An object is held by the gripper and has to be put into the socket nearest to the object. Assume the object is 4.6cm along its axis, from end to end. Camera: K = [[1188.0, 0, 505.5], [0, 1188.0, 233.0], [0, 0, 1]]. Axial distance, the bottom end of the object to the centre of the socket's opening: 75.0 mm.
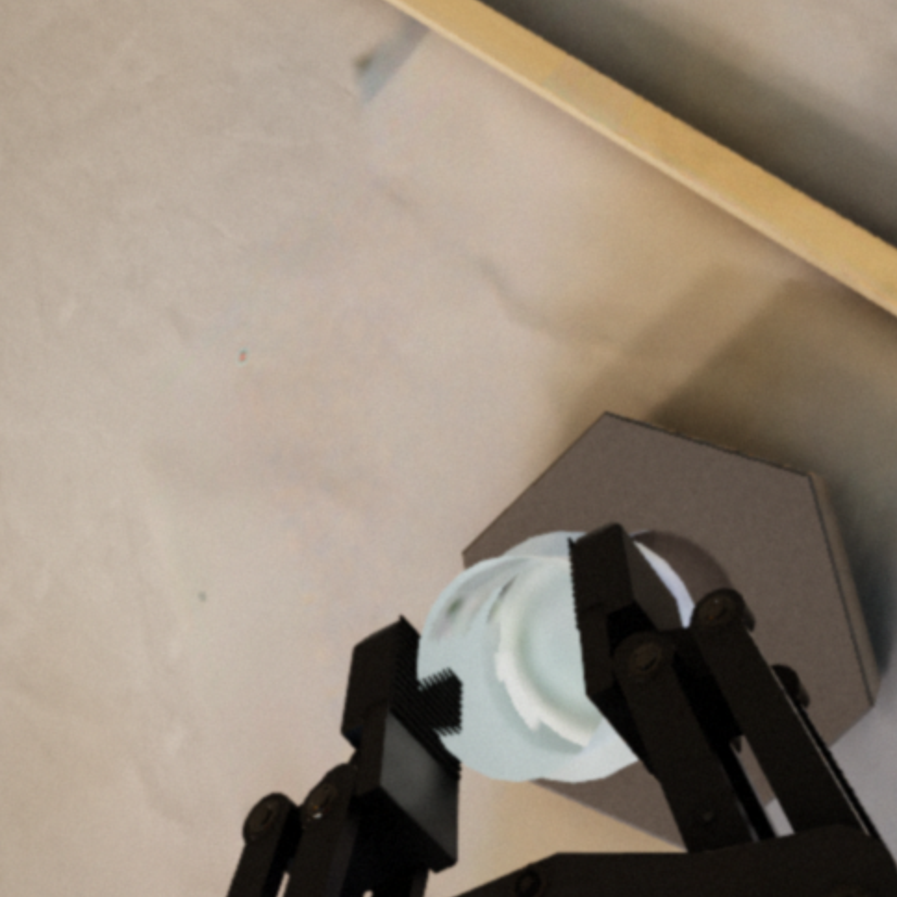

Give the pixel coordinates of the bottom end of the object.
[601, 645]
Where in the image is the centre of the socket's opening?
[653, 624]
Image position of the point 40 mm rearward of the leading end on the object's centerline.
[524, 667]
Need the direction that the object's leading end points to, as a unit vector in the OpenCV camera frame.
[0.35, 0.23, 0.91]
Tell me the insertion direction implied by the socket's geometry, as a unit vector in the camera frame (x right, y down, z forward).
[0.33, 0.20, 0.92]
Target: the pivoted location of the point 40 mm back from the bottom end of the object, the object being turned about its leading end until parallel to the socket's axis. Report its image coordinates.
[530, 677]
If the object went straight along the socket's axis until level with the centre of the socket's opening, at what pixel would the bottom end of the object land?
[683, 608]
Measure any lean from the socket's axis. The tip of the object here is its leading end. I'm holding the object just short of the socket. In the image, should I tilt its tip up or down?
Up
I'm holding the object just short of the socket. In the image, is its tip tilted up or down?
Down
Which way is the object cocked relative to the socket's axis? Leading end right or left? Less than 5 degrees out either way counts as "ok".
ok
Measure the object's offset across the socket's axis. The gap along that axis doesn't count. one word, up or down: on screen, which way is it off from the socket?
up
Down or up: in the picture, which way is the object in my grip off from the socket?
up
